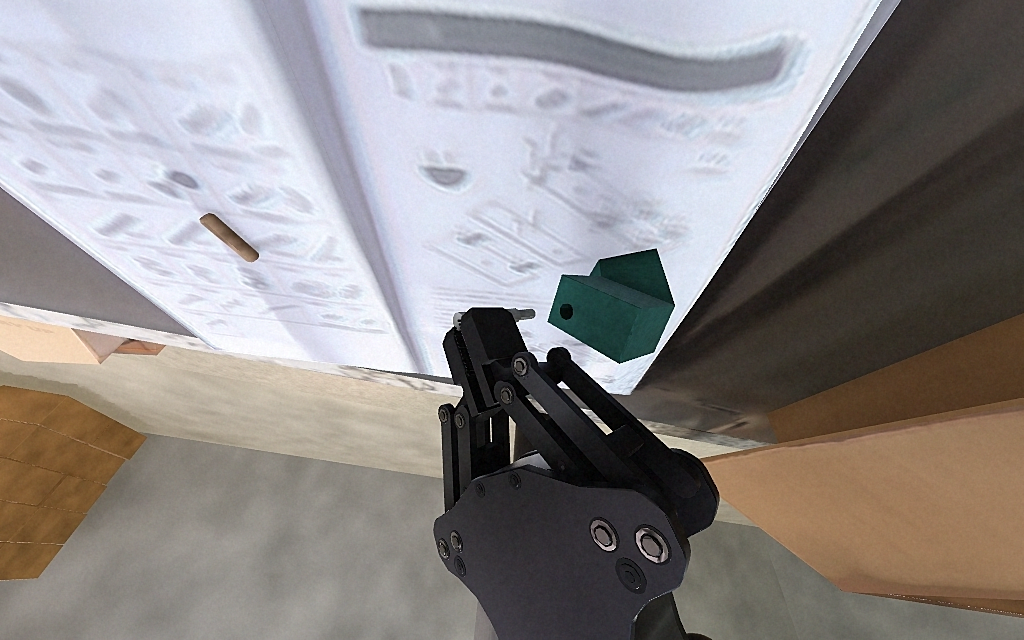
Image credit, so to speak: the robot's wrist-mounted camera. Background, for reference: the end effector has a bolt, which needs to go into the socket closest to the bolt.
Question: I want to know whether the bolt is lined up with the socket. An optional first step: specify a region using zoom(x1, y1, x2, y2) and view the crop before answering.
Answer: zoom(500, 260, 600, 360)
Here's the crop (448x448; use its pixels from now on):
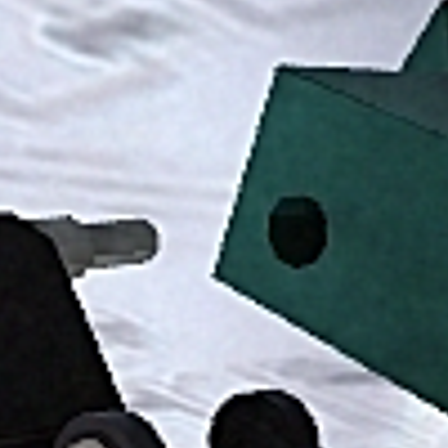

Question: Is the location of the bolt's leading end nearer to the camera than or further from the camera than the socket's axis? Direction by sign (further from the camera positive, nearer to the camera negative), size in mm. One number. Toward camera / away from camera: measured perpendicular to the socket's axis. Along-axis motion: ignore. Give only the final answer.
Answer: 5.1

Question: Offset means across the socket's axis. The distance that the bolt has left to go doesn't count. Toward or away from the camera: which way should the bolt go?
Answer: Toward the camera

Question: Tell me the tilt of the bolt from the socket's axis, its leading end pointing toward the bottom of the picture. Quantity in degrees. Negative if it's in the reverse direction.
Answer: -1.0

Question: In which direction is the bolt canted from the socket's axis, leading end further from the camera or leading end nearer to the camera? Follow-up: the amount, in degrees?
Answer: 1.8 deg further
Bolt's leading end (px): (142, 241)
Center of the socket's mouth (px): (297, 230)
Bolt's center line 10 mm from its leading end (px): (69, 248)
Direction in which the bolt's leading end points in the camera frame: [0.70, -0.08, 0.71]
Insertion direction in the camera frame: [0.73, -0.07, 0.68]
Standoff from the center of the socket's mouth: 17.4 mm
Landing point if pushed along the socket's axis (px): (257, 232)
